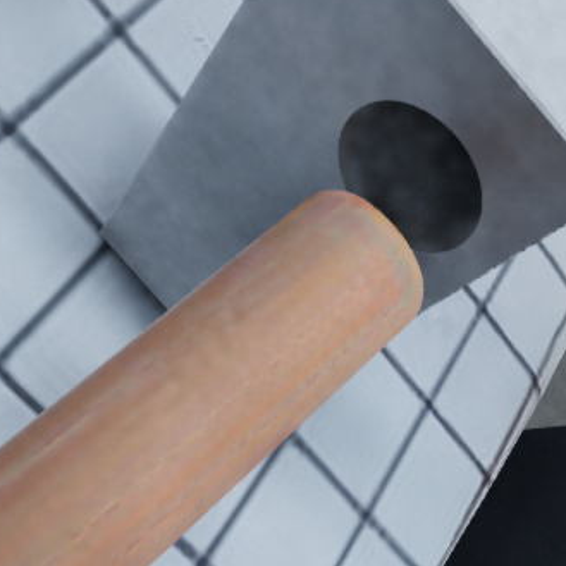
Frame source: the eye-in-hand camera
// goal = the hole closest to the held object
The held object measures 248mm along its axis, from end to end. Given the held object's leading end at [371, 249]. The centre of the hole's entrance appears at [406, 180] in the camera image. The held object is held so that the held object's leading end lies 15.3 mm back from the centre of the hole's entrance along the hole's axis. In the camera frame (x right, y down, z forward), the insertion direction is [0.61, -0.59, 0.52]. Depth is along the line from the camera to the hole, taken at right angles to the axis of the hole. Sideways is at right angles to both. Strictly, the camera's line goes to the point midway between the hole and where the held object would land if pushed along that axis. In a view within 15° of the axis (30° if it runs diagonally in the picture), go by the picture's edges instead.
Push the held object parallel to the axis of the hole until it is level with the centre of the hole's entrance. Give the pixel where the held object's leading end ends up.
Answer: [416, 205]
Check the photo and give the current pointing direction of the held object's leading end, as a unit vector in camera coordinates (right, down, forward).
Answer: [0.71, -0.62, 0.34]
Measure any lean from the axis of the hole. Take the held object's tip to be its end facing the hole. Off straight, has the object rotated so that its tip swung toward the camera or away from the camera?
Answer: Toward the camera
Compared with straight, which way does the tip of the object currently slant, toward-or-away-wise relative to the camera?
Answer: Toward the camera
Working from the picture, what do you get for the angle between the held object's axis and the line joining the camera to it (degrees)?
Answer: 58
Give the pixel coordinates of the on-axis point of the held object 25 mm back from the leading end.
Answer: [269, 337]
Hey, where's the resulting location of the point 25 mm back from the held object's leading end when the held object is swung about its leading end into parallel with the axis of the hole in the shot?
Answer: [285, 331]
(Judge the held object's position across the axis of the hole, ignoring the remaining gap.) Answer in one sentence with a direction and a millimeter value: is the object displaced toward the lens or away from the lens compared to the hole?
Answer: It is displaced 2.4 mm away from the lens.
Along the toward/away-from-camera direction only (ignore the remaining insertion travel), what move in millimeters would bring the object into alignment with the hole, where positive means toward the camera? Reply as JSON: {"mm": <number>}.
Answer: {"mm": 2.4}
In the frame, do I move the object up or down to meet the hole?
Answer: up
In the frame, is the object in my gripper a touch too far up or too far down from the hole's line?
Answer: down
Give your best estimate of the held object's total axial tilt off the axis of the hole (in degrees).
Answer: 12
